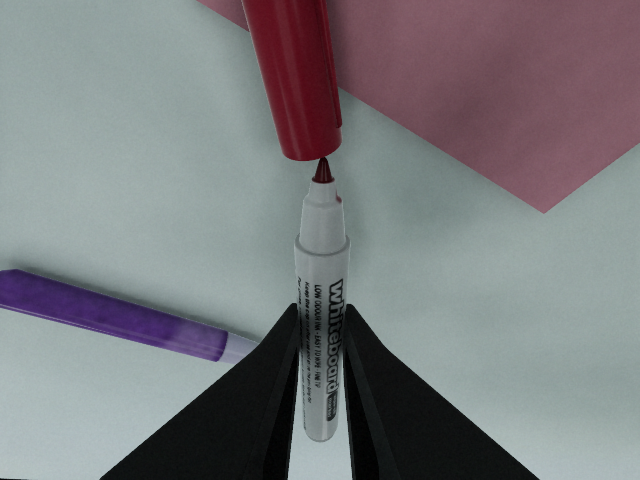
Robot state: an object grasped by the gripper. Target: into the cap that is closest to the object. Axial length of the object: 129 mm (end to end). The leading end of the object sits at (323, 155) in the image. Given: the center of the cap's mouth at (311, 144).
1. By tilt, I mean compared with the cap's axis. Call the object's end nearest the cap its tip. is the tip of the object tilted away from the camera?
yes
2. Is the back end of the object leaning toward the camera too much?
Yes
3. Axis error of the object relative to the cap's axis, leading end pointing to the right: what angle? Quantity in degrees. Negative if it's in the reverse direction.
11
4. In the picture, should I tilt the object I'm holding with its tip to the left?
Yes
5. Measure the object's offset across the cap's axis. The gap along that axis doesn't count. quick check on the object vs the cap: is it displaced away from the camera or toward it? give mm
toward the camera, 3.3 mm
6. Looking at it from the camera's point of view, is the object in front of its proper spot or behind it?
front
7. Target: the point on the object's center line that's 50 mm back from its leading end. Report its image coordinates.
(321, 303)
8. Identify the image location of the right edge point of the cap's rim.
(338, 138)
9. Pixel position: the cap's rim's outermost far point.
(309, 131)
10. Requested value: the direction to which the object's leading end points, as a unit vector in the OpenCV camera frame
[0.01, -0.84, -0.55]
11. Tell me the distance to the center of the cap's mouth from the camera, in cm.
8.5 cm
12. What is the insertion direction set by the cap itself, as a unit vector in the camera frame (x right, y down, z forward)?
[-0.17, -0.69, -0.70]
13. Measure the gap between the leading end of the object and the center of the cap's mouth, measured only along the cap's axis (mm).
1.9 mm
